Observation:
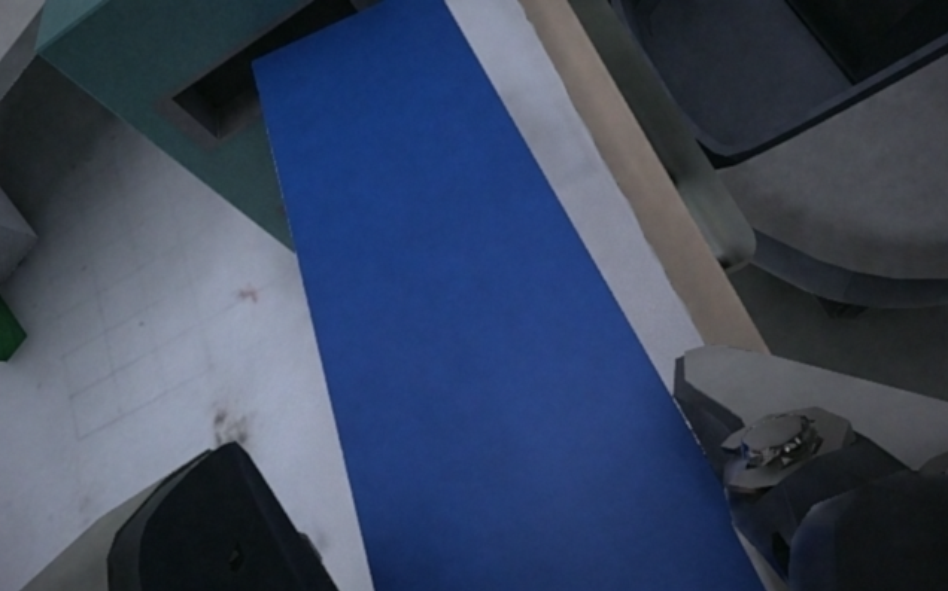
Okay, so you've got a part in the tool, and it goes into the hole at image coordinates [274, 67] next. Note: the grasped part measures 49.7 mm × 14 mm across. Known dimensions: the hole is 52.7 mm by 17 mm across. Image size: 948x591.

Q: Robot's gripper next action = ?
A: Swing the part's back end 3 degrees to the left, pivoting on its leading end. Turn it 11 degrees anticlockwise, as seen from its back end. Move the part 21 mm to the left and 4 mm away from the viewer. Then guide it straight in.
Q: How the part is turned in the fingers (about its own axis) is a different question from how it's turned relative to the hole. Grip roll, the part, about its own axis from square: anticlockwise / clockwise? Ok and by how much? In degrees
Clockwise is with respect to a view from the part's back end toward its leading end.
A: clockwise, 8 degrees
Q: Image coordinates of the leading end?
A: (352, 42)
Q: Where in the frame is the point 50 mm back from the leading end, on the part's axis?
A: (402, 169)
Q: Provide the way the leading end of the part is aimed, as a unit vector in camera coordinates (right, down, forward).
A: [-0.32, -0.76, 0.57]
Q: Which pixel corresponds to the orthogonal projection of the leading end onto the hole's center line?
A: (274, 71)
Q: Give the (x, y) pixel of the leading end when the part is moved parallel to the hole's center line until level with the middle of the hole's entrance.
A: (351, 38)
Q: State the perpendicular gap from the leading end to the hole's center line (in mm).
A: 21 mm
